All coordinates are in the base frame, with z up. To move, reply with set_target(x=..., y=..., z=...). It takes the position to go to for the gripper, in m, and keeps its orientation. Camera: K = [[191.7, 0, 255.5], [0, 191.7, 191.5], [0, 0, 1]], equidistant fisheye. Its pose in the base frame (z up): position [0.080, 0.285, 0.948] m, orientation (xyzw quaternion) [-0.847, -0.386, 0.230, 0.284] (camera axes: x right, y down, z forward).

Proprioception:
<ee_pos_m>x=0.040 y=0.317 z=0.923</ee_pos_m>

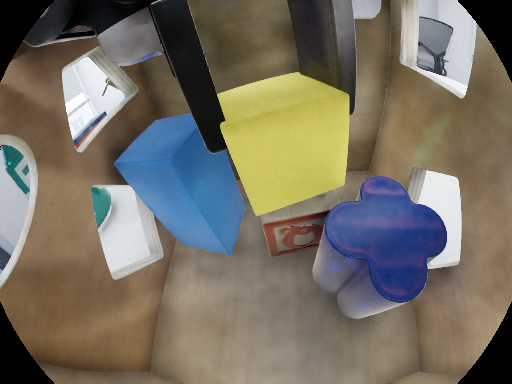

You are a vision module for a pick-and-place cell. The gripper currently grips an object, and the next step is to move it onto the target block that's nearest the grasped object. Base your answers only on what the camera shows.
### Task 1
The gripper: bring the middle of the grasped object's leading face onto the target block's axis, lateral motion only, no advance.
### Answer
set_target(x=0.041, y=0.320, z=0.923)
